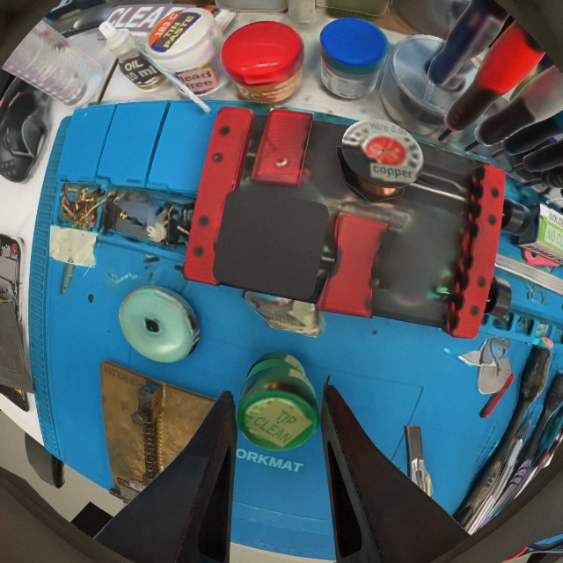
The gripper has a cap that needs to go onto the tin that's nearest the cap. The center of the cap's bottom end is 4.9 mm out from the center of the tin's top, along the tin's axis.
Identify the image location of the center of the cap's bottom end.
[278, 399]
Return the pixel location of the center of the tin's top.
[270, 398]
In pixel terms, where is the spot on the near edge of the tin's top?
[278, 371]
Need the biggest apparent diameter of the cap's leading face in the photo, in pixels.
73
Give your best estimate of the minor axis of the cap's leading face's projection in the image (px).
62
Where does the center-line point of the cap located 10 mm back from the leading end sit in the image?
[278, 412]
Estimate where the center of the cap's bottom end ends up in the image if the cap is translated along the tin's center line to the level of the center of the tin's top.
[279, 394]
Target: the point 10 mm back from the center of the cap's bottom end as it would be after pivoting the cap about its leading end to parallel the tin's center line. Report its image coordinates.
[275, 412]
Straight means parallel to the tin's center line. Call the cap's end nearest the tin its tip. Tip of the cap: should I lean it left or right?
Right.
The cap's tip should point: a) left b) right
b
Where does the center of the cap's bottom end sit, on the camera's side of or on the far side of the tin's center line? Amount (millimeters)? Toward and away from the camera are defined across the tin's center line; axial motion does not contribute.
3.1 mm to the camera's side
